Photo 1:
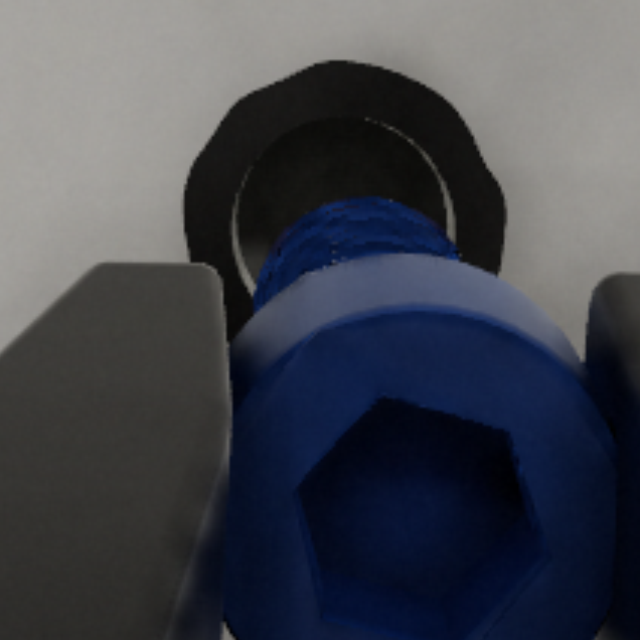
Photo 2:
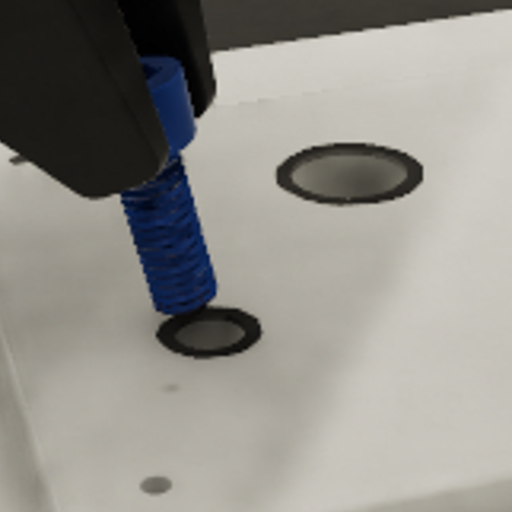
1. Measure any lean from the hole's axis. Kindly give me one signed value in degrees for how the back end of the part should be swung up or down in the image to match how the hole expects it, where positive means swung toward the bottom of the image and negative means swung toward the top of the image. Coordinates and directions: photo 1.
-10°
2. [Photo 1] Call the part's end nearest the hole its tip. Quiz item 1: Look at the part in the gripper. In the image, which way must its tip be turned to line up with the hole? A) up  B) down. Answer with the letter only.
B
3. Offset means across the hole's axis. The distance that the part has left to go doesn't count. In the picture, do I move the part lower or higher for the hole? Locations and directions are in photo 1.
Move it higher in the picture.
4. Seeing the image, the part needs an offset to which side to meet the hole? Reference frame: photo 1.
The left
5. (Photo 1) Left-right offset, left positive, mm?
-0.7 mm
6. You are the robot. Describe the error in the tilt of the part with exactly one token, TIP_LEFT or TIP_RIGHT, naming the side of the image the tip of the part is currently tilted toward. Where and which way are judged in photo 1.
TIP_LEFT
